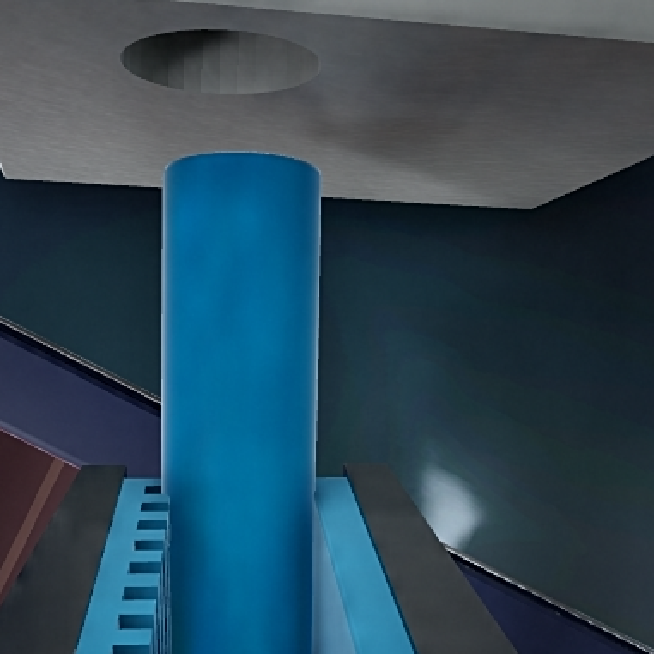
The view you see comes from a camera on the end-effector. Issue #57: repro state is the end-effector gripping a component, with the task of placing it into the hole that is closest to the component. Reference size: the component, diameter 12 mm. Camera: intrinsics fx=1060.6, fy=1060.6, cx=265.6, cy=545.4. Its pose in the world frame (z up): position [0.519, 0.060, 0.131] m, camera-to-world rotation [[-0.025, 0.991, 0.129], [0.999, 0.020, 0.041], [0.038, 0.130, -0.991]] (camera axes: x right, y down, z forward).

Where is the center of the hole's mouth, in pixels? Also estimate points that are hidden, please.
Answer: (221, 64)

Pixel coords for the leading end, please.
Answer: (242, 169)

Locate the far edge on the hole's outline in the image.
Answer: (221, 94)

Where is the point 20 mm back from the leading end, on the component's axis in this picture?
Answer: (239, 435)

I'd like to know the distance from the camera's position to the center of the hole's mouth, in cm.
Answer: 8.4 cm

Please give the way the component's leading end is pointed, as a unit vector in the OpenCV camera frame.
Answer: [0.02, -0.99, -0.12]

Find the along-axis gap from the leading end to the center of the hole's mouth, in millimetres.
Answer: 6.6 mm

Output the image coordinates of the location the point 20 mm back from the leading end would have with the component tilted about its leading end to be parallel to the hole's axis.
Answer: (236, 435)

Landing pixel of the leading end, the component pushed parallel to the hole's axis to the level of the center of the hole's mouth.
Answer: (244, 78)

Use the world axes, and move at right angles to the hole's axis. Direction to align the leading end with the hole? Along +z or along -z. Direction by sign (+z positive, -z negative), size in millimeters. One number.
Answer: +3.0

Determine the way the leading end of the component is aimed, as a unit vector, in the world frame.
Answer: [-1.00, -0.01, -0.01]

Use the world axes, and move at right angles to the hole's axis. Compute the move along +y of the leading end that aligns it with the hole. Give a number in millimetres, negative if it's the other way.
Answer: -1.7

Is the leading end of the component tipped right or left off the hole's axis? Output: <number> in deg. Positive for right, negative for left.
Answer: -1

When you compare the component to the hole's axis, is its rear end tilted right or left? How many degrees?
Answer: right, 1°

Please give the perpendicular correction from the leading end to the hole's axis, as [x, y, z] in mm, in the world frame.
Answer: [0.0, -1.7, 3.0]

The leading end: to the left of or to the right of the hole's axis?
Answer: right

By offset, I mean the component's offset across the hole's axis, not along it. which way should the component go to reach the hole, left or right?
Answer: left

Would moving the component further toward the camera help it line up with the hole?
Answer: Yes

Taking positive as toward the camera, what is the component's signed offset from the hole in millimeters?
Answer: -3.0 mm

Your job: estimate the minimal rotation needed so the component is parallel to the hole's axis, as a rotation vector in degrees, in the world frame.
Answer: [0, 0, -1]

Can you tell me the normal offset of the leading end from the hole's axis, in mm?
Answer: 3.5 mm
